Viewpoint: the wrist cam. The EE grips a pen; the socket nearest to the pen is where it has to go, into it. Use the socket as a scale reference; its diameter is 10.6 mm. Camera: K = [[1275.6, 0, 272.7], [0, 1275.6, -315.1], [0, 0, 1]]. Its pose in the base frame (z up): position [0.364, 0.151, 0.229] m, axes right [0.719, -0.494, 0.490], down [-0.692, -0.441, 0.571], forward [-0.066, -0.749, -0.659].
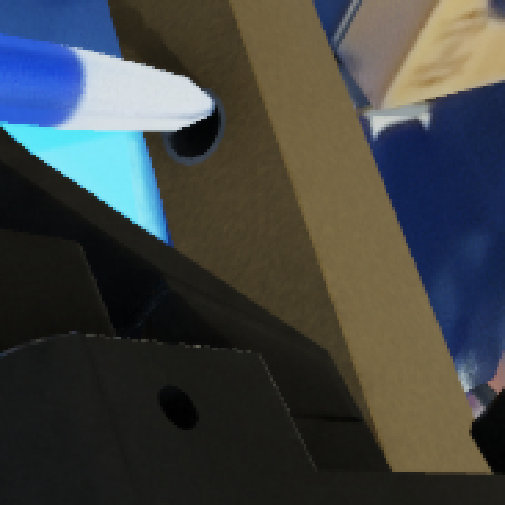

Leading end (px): [208, 106]
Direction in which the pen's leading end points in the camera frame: [0.59, 0.33, 0.74]
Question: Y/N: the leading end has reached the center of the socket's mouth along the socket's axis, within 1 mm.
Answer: Yes
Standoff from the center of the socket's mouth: 1 mm
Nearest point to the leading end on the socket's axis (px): [191, 124]
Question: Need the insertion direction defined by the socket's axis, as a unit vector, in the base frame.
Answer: [0.00, -1.00, 0.00]
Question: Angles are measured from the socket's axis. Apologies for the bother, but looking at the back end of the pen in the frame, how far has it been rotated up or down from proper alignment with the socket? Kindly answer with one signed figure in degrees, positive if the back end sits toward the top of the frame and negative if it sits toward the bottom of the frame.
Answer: -7°
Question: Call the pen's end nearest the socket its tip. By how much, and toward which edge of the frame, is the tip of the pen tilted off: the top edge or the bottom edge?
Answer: 7° toward the top edge
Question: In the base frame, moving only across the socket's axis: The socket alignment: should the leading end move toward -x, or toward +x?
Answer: -x
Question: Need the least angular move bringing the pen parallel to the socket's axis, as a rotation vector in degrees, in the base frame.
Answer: [0, 0, -8]
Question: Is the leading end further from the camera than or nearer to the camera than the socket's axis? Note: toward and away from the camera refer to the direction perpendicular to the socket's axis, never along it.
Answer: Nearer
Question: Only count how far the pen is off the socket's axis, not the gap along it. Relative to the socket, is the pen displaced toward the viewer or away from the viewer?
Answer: Toward the viewer
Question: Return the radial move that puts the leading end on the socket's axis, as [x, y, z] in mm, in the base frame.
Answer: [-4.1, 0.0, 0.2]
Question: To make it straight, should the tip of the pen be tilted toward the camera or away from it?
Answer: The tip should be tilted 4° away from the camera.
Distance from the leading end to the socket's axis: 4 mm
